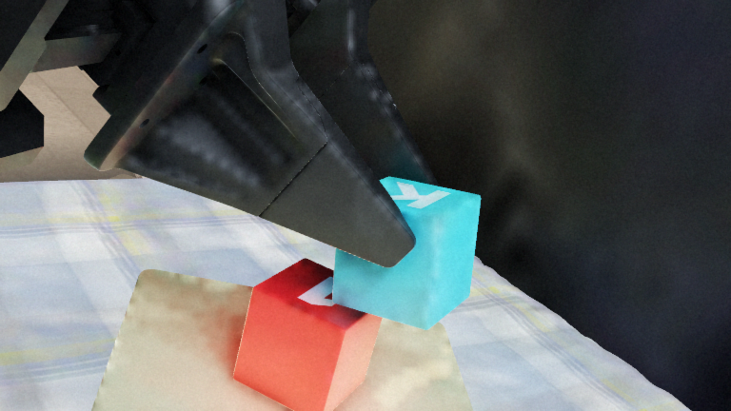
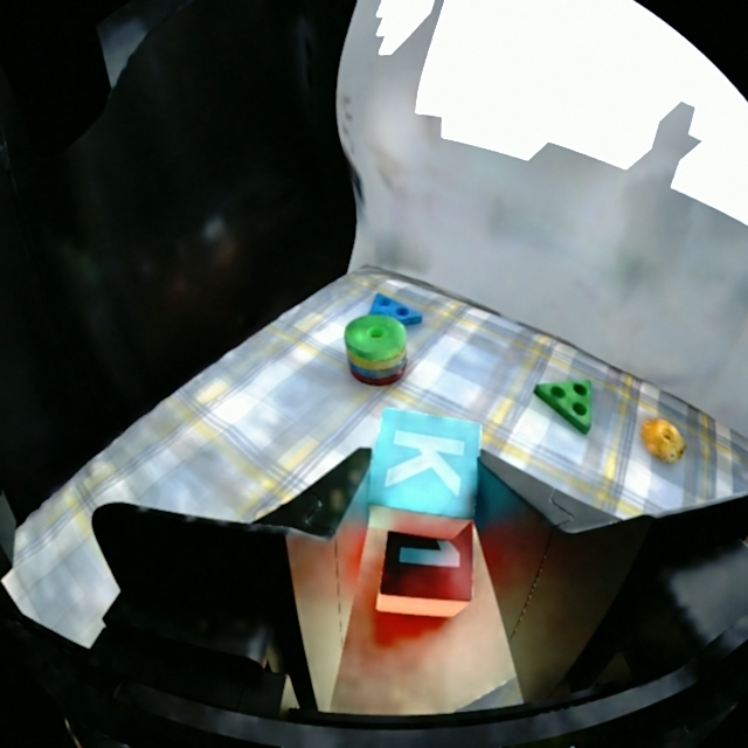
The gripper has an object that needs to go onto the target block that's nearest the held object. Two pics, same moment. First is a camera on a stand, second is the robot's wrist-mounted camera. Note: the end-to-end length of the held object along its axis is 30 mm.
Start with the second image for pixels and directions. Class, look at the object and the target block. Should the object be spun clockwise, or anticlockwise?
anticlockwise
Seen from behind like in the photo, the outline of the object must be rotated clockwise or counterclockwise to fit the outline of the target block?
counterclockwise
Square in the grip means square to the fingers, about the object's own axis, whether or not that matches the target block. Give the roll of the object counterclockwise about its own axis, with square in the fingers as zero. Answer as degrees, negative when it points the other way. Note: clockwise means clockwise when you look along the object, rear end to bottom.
-10
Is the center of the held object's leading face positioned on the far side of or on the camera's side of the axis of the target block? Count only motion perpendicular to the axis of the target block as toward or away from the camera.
far side
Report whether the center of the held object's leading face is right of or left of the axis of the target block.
left
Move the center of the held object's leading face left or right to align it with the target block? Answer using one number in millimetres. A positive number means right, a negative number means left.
10.8
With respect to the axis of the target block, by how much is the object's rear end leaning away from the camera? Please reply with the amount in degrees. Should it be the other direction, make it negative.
-10
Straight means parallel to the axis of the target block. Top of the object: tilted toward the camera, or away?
Toward
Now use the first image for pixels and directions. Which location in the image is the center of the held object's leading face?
(402, 300)
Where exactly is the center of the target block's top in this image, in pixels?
(323, 290)
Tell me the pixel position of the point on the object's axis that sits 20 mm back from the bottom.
(408, 232)
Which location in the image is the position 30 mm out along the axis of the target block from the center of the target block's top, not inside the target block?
(348, 193)
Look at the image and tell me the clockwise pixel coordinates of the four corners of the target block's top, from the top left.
(251, 286), (304, 255), (390, 294), (345, 330)
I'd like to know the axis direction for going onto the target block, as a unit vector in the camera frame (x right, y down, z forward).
[-0.24, 0.90, 0.35]
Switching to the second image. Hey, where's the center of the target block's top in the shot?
(429, 556)
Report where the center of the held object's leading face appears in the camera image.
(415, 493)
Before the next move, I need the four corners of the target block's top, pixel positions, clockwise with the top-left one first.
(389, 512), (474, 519), (473, 601), (378, 595)
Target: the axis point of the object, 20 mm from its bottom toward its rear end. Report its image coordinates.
(422, 473)
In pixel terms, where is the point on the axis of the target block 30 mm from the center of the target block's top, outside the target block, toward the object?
(446, 520)
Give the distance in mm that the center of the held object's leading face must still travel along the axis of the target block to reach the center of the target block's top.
4.0 mm
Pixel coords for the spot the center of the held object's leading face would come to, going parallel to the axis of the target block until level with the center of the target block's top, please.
(414, 498)
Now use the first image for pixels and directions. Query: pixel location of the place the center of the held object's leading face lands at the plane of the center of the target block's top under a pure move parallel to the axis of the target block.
(398, 312)
